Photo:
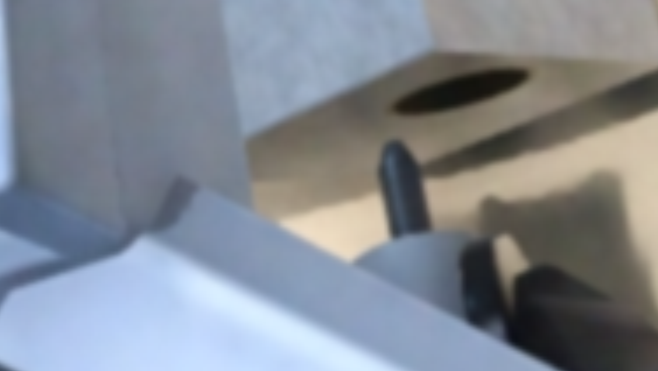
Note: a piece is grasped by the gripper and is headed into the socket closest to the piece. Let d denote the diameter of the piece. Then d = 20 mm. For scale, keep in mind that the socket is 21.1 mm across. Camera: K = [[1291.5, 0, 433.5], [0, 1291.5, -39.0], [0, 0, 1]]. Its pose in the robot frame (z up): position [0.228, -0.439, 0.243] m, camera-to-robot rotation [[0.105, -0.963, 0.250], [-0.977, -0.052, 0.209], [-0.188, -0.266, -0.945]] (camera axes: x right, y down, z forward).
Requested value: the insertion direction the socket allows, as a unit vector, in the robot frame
[0.94, 0.35, 0.00]
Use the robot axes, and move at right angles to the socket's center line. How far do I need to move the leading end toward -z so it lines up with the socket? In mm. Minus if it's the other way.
+6
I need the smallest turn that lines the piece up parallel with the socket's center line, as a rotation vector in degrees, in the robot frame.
[5, -12, -1]
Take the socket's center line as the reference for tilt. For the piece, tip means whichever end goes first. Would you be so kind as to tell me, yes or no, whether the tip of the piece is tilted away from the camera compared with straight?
Yes
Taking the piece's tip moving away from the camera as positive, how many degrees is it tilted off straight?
13.2°
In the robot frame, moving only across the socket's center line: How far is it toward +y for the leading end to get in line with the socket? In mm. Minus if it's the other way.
-10
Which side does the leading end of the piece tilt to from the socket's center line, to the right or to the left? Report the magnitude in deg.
1.3° right
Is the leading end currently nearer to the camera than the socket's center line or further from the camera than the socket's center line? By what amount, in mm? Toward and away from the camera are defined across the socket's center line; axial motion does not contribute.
Can't tell exactly from this view: somewhere between 9 mm nearer and 2 mm further. I'd look again from closer, or from another side.
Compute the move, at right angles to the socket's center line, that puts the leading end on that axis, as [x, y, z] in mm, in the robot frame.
[3.7, -10.0, -6.5]
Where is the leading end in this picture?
(393, 143)
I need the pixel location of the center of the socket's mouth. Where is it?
(461, 92)
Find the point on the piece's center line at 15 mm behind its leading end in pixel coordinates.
(413, 241)
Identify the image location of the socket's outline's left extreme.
(392, 110)
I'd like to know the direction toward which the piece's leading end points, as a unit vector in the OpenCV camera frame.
[-0.21, -0.83, 0.52]
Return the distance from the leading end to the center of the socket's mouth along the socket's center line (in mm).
6
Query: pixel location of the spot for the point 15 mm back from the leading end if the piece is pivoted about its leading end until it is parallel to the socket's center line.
(418, 246)
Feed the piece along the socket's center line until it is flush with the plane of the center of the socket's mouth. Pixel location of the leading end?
(383, 105)
